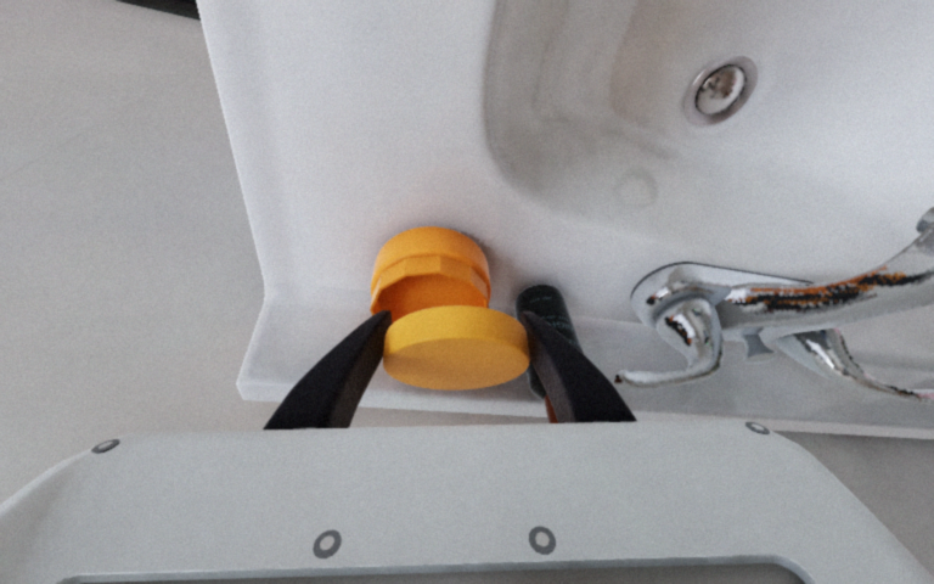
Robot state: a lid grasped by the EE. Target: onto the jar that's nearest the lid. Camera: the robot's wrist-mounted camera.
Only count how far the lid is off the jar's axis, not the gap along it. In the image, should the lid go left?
Yes

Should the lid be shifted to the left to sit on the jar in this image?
Yes

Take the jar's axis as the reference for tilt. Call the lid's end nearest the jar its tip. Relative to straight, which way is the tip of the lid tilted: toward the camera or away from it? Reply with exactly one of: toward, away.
toward

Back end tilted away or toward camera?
away
